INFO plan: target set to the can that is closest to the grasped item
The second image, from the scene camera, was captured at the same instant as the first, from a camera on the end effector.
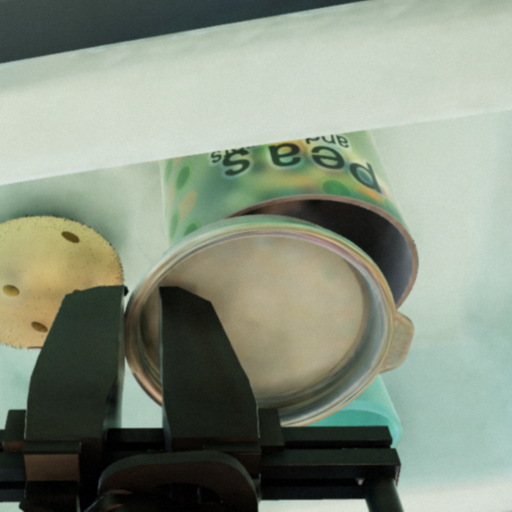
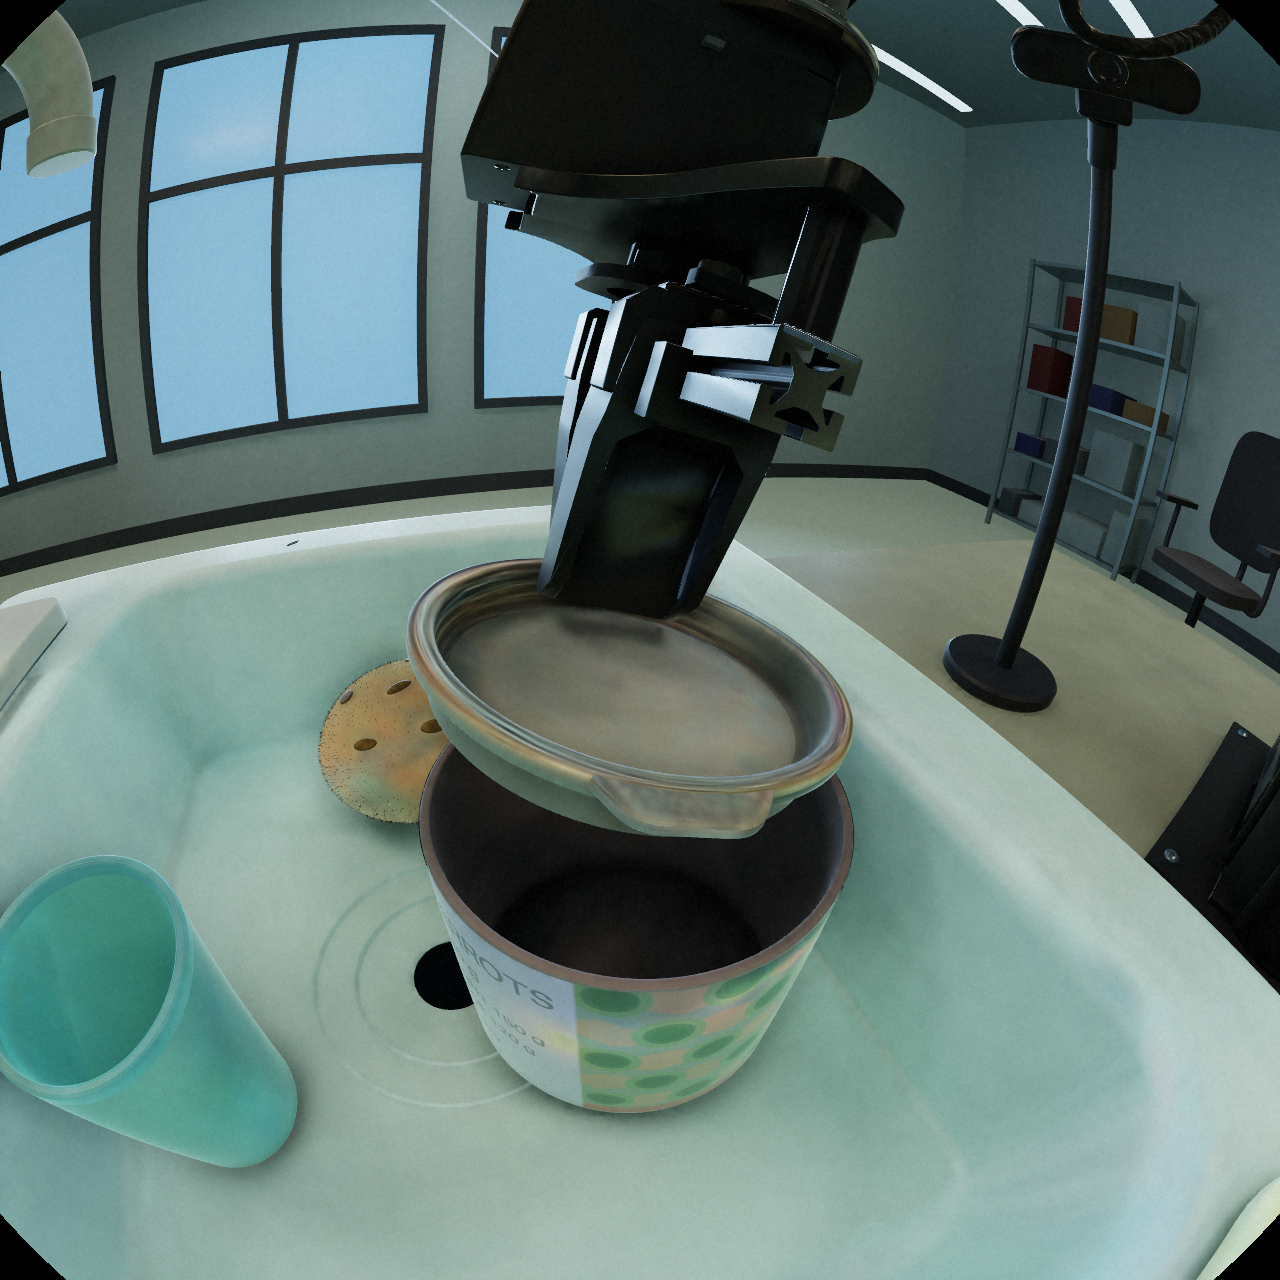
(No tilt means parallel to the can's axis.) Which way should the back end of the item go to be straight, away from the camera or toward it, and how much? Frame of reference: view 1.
Away from the camera, 12 degrees.

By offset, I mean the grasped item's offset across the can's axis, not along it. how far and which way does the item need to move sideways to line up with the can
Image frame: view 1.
11 mm right
